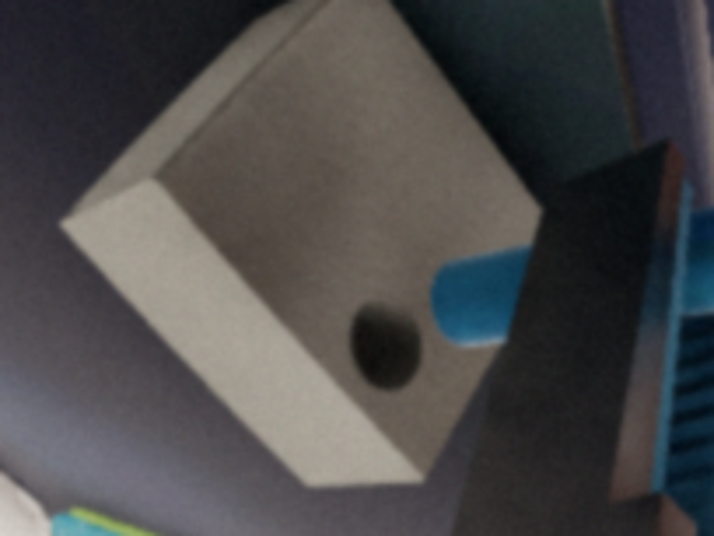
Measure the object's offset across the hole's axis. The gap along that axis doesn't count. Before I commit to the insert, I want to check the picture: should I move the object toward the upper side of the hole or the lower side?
Move it toward the lower side in the picture.

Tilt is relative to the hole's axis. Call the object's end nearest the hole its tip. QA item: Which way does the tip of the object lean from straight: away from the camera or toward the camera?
The tip leans 2.0° toward the camera.

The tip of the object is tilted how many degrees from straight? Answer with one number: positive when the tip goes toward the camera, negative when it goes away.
+2.0°

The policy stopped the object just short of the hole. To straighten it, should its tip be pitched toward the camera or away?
Its tip should be pitched away from the camera.

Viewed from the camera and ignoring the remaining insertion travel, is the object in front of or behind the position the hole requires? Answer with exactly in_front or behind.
in_front
